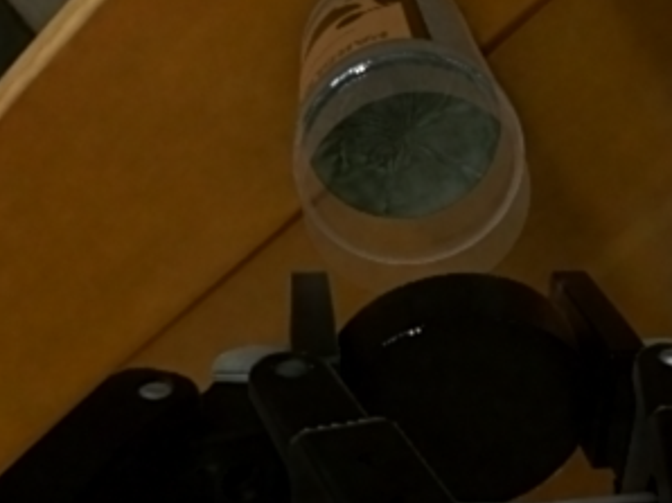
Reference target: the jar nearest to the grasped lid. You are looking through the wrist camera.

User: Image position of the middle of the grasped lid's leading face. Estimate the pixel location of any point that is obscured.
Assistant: (451, 378)

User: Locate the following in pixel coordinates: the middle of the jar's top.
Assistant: (410, 166)

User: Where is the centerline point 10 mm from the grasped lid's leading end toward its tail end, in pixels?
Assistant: (459, 417)

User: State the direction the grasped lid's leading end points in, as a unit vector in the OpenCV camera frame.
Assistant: [0.00, -0.46, 0.89]

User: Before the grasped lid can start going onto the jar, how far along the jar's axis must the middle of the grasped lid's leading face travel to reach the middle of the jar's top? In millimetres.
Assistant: 30 mm

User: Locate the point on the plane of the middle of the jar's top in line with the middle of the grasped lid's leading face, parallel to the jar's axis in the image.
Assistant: (433, 285)

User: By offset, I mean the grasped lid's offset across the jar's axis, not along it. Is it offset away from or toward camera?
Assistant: Away

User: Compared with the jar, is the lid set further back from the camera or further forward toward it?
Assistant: Further back

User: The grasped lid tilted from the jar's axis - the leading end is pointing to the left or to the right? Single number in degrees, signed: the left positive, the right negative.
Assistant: +1
